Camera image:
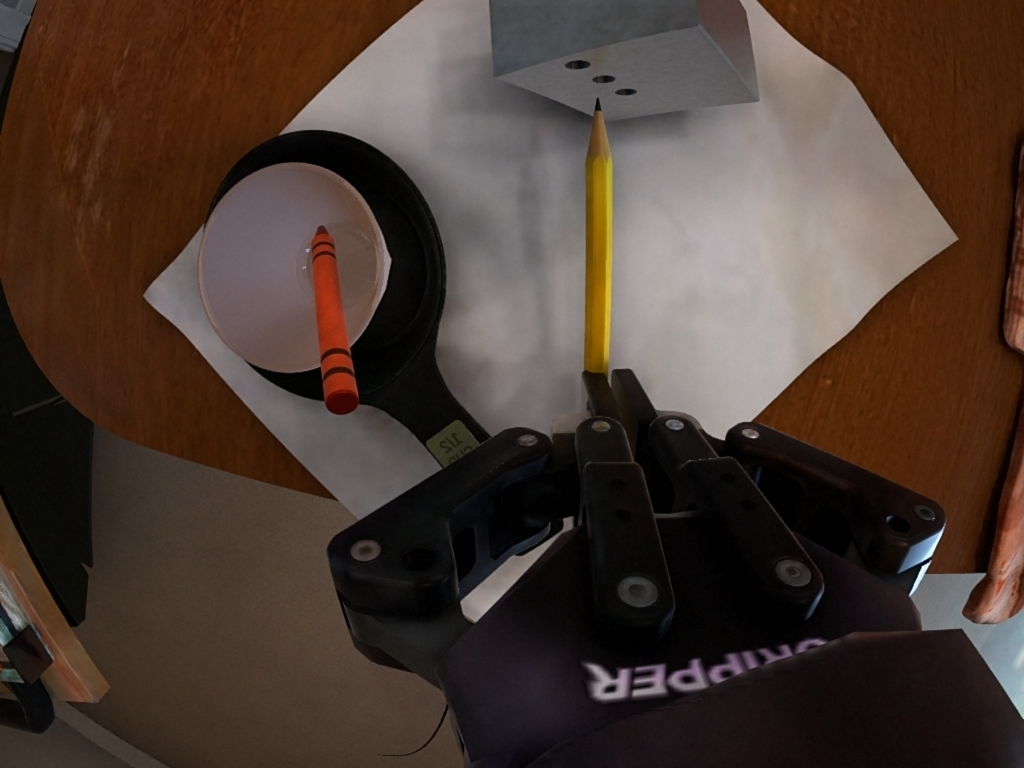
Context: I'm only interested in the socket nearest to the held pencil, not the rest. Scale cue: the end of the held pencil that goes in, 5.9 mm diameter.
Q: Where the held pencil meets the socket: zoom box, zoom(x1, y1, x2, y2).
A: zoom(510, 50, 650, 190)
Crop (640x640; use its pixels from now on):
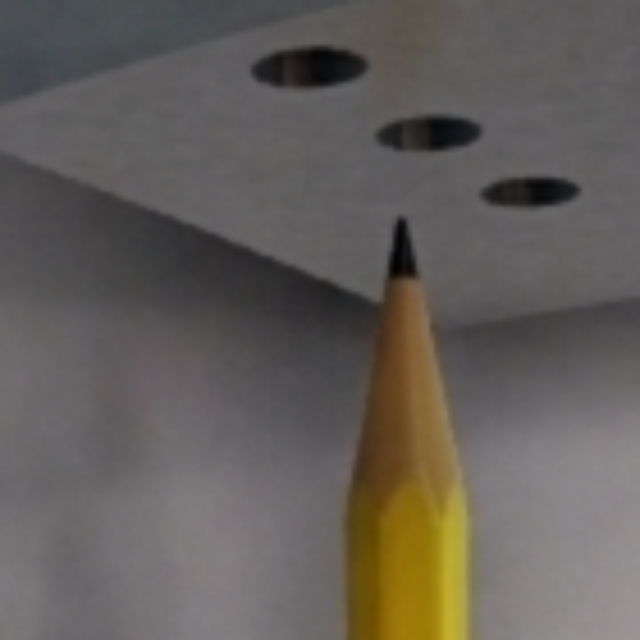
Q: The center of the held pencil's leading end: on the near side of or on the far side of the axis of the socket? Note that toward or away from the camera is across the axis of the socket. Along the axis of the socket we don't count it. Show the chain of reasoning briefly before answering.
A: Leading end at (401, 215), socket at (429, 134)
Gap along the axis ≈ 4.6 mm
Pushed straight in, it lands at (395, 150)
Its miss has a component of 14.5 px to the far side
Scale that way ≈ 5.13 px/mm
Offset = 14.5 / 5.13 = 2.8 mm
Answer: Far side
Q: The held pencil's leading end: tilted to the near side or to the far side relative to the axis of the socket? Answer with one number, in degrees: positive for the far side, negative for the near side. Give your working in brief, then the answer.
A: If it were straight, the held pencil would be seen about 72° from end-on
It's seen about 79° from end-on
Its back end leans 79 - 72 = 7° to the far side, so its leading end points to the near side
Answer: -7
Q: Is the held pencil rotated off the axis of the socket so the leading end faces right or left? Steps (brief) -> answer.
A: Leading end at (401, 215)
20 mm back along its center line: (405, 516)
If it were straight, that would be at (424, 511)
The difference has a component of 19.9 px left
At about 15.79 px/mm, that's 19.9 / 15.79 = 1.3 mm
Its back end leans asin(1.3 / 20) = 4° that way, so its leading end points right
Answer: Right
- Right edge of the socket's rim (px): (483, 131)
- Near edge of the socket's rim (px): (427, 116)
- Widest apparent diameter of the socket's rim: 108 px
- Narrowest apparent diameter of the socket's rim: 35 px
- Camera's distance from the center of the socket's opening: 15.8 cm
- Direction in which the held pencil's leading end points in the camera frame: [-0.02, -0.94, -0.35]
